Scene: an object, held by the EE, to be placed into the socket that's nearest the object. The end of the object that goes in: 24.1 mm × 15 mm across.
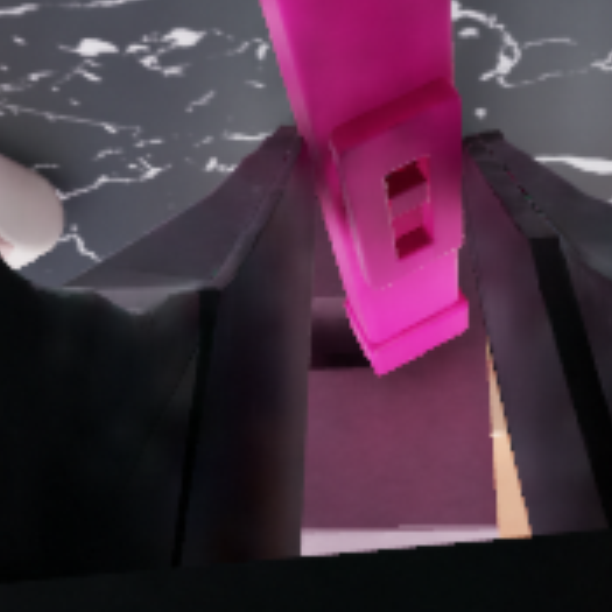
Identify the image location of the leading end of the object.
(409, 326)

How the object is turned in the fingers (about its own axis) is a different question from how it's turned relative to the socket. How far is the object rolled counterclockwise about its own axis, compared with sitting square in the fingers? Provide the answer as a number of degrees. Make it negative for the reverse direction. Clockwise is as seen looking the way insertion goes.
23.8

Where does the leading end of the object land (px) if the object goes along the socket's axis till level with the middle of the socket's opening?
(412, 340)

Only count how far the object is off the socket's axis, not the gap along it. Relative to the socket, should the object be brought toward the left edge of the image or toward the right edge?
It should be brought toward the left edge.

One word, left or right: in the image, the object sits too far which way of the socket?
right

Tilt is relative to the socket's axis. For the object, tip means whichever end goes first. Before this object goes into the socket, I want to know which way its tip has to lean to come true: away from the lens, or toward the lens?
Toward the lens

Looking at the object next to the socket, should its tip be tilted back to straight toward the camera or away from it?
Its tip should be tilted back toward the camera.

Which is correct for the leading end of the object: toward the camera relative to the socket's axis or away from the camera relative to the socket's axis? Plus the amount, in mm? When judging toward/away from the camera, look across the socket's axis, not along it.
Toward, 8 mm

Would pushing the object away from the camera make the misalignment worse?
No

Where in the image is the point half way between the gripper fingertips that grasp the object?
(381, 116)

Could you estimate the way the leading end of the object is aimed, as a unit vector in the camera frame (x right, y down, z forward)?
[0.07, 0.54, 0.84]

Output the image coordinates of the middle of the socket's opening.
(333, 332)

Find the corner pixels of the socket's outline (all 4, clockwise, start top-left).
(280, 299), (391, 294), (391, 367), (273, 371)

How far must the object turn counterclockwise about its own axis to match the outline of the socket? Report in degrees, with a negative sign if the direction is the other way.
-27.6

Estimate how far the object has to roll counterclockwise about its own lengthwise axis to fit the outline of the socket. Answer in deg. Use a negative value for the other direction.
-27.6

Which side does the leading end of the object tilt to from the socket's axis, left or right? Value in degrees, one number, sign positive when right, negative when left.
-0.2

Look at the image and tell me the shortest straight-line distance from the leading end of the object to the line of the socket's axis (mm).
19 mm
